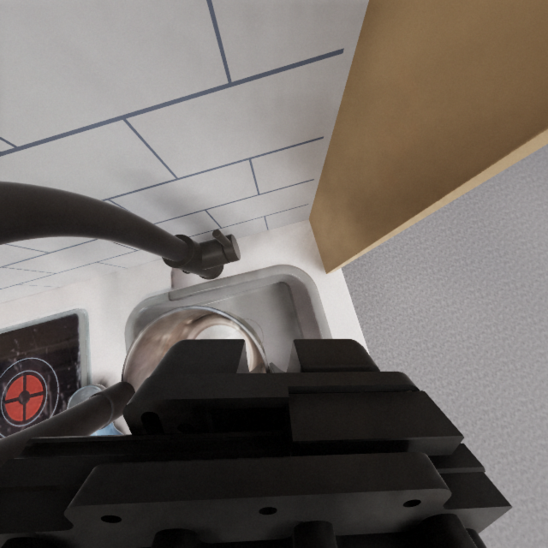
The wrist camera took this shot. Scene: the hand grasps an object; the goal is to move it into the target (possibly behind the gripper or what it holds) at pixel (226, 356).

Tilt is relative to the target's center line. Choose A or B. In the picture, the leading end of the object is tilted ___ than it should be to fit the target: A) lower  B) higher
B
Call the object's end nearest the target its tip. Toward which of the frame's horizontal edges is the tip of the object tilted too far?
Toward the top edge
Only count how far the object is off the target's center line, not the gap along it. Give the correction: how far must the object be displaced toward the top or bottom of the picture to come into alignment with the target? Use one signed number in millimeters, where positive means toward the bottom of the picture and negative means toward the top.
+5.3 mm
